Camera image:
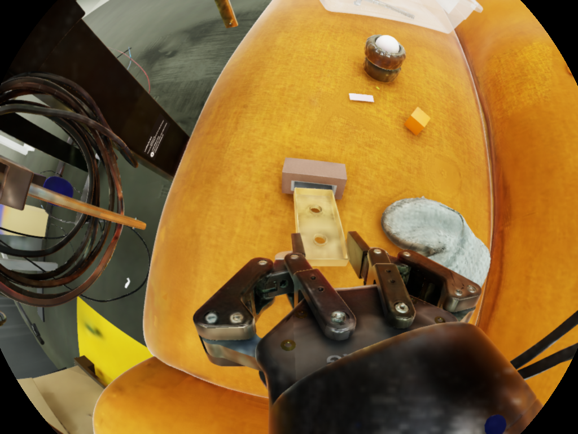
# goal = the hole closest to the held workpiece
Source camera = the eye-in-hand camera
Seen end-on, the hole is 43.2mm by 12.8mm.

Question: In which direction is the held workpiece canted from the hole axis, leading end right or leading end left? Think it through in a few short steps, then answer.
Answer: Leading end at [313, 192]
50 mm back along its center line: [318, 227]
If it were straight, that would be at [310, 229]
The difference has a component of 7.8 px right
At about 1.14 px/mm, that's 7.8 / 1.14 = 6.8 mm
Its back end leans asin(6.8 / 50) = 8° that way, so its leading end points left
Answer: left
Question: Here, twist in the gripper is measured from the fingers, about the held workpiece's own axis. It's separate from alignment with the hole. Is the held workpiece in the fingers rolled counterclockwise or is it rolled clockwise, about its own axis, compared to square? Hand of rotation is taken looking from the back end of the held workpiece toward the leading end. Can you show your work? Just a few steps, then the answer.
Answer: Across its leading end, its midline runs from [293, 190] to [331, 193]
Square in the fingers, that would run from [293, 192] to [331, 192]
So it's rolled about 4° clockwise
Answer: clockwise
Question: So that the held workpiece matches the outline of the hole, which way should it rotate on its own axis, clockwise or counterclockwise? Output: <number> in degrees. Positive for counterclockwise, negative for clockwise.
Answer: 3
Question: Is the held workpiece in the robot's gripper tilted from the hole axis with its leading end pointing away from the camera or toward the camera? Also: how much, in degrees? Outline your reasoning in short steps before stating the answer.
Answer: If it were straight, the held workpiece would be seen about 42° from end-on
It's seen about 38° from end-on
Its back end leans 42 - 38 = 4° toward the camera, so its leading end points away from the camera
Answer: 4° away
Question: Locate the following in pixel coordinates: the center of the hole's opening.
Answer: [313, 188]
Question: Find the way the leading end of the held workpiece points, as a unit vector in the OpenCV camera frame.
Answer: [-0.02, -0.70, 0.71]
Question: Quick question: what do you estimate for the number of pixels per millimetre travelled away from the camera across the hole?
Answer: 0.7
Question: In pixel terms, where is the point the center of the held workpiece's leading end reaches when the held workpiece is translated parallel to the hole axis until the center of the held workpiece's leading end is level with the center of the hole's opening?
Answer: [313, 186]
